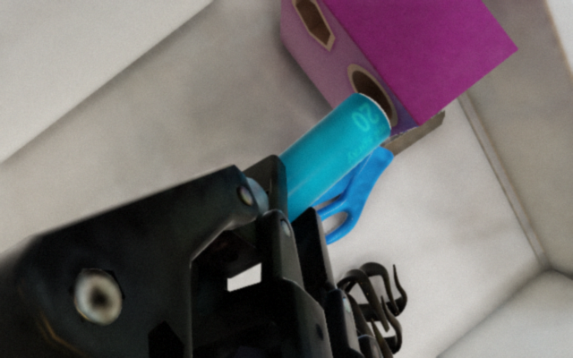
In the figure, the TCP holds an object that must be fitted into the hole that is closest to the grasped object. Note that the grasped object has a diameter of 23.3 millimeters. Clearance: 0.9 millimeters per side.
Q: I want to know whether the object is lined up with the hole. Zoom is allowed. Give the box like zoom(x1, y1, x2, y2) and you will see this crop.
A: zoom(270, 30, 460, 220)
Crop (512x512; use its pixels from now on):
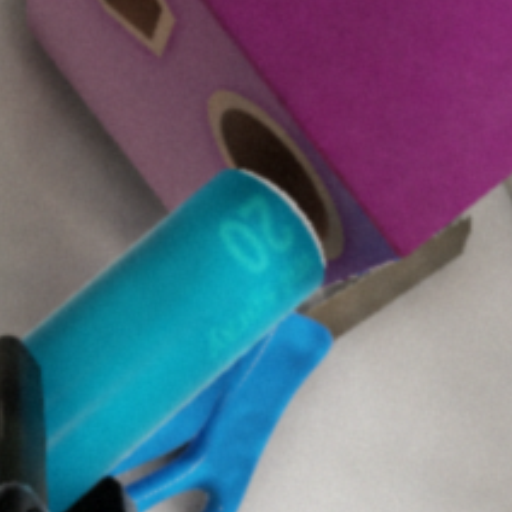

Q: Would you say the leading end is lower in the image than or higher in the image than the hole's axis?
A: Lower

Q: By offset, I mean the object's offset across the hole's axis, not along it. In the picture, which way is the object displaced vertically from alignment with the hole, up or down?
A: Down

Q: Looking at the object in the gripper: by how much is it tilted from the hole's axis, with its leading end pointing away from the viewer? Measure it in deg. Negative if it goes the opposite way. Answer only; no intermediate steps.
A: 7

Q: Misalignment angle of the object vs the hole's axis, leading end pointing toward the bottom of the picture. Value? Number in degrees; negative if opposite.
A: -3

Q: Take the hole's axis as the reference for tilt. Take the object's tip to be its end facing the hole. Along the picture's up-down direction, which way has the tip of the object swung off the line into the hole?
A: Upward

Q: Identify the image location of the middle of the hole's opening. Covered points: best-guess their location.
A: (273, 177)

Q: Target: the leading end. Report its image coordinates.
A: (276, 223)

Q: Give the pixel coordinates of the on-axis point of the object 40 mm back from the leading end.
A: (81, 391)

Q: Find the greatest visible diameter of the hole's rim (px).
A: 164 px

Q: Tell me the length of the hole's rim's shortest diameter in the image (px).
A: 55 px

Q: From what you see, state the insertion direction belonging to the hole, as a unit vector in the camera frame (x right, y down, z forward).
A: [0.79, -0.61, 0.02]

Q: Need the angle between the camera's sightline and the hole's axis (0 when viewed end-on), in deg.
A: 71 deg

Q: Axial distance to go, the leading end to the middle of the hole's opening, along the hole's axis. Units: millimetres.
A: 4 mm

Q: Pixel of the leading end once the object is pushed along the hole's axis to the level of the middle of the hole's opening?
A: (295, 208)

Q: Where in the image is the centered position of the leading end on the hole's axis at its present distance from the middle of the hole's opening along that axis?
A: (253, 192)
